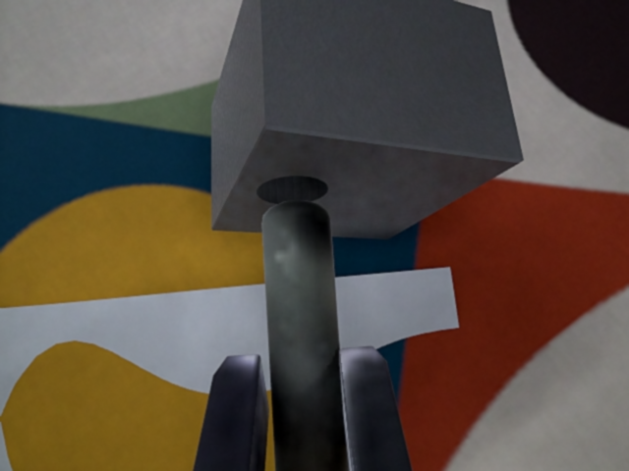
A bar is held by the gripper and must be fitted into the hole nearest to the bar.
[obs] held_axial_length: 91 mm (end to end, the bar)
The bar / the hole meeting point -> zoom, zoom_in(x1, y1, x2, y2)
zoom_in(80, 60, 440, 420)
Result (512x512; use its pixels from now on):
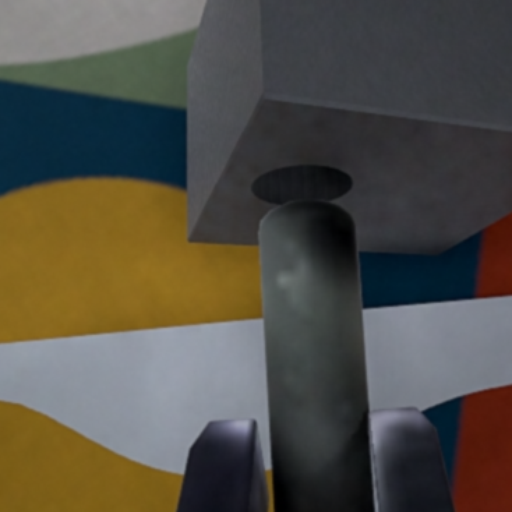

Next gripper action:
Tilt the bar's tail end 11° toward the camera, pivoting on its leading end. Move the bar 1.8 mm away from the camera. Then slide it straight in.
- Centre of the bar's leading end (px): [305, 200]
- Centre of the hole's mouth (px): [302, 187]
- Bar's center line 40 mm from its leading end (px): [321, 459]
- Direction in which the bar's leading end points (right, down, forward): [-0.07, -0.99, 0.11]
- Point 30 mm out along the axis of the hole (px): [312, 372]
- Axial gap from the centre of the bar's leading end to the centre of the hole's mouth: 3.1 mm
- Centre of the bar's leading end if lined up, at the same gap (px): [303, 204]
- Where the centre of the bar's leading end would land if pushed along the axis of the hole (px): [304, 182]
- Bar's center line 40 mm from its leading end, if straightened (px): [319, 464]
